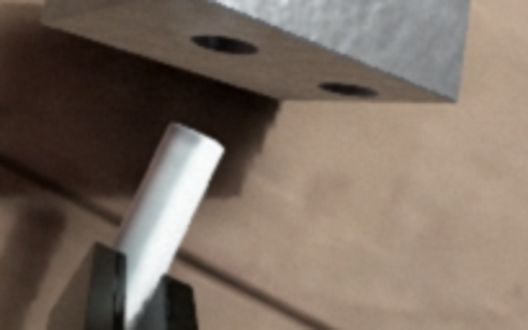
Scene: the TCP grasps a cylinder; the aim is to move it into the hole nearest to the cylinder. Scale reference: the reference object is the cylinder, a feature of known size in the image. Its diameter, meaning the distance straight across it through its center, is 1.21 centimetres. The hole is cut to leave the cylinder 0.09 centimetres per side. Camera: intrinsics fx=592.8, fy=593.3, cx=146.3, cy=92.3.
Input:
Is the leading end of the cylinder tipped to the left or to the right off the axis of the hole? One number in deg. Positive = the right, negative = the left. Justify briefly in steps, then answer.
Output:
Leading end at (197, 134)
30 mm back along its center line: (133, 270)
If it were straight, that would be at (169, 282)
The difference has a component of 38.2 px to the left
At about 5.01 px/mm, that's 38.2 / 5.01 = 7.6 mm
Its rear end leans asin(7.6 / 30) = 15° that way, so its leading end points to the right
Answer: +15
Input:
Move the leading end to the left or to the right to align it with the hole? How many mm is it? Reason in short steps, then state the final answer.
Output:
Leading end at (197, 134), hole at (224, 45)
Gap along the axis ≈ 18.5 mm
Pushed straight in, it lands at (213, 48)
Its miss has a component of 10.3 px to the left
Scale that way ≈ 4.89 px/mm
Offset = 10.3 / 4.89 = 2.1 mm
Answer: 2.1 mm right
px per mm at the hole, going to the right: 5.0
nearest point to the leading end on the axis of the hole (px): (208, 135)
